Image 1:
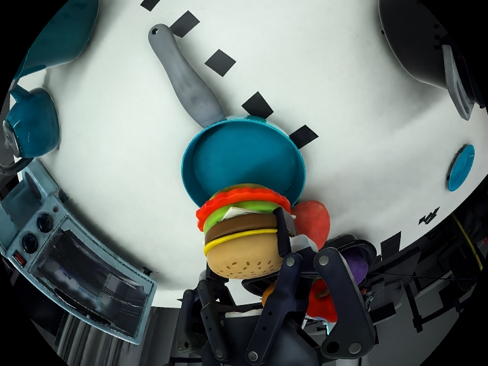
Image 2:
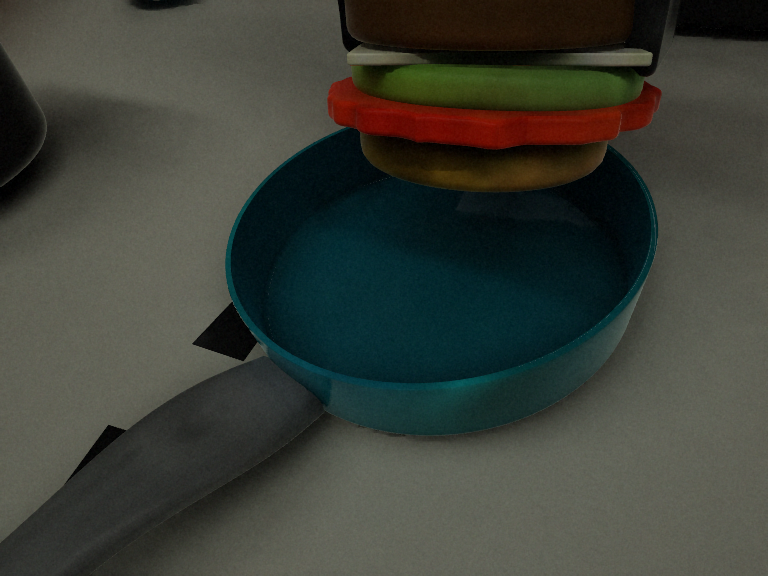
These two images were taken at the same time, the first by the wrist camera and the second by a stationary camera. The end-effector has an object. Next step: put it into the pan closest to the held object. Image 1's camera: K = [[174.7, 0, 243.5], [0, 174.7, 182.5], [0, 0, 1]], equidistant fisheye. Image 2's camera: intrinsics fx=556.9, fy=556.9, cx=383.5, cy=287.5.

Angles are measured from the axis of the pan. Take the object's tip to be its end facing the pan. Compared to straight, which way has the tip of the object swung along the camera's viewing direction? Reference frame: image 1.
Toward the camera
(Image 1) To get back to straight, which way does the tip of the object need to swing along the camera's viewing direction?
Away from the camera
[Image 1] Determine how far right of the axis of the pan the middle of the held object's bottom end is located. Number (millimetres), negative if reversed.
2
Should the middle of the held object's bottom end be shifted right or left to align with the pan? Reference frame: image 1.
Left
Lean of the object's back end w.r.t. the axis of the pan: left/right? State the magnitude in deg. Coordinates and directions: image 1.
Right, 14°
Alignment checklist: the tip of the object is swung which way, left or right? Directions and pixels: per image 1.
left
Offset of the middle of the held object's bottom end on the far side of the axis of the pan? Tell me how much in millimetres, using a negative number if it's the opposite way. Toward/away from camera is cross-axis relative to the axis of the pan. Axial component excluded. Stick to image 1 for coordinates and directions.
16
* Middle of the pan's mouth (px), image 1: (241, 182)
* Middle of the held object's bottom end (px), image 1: (241, 204)
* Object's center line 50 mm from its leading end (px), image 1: (251, 257)
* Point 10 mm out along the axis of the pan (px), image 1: (240, 189)
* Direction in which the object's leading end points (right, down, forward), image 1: [-0.15, -0.75, 0.65]
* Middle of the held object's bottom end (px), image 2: (478, 157)
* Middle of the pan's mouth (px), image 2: (428, 212)
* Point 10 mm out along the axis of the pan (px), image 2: (425, 182)
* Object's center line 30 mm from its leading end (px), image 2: (486, 32)
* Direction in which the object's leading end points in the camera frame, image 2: [0.01, 0.87, 0.50]
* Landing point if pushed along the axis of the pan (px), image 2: (479, 191)
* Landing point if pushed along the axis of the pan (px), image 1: (242, 196)
